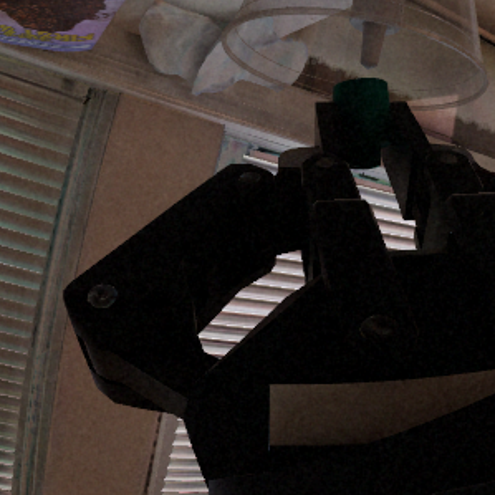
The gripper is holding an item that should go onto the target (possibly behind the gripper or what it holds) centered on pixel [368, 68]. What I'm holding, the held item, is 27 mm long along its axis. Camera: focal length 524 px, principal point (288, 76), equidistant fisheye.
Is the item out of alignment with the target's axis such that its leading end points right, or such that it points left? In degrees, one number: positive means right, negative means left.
-12.6

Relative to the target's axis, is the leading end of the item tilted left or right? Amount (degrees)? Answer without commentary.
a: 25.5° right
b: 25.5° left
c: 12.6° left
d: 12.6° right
c
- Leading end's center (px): (359, 84)
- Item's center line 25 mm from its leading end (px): (363, 160)
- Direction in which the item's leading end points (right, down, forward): [-0.02, -0.95, 0.31]
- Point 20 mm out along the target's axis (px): (358, 126)
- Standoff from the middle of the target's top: 6.2 mm
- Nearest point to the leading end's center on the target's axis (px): (365, 85)
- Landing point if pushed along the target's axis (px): (362, 67)
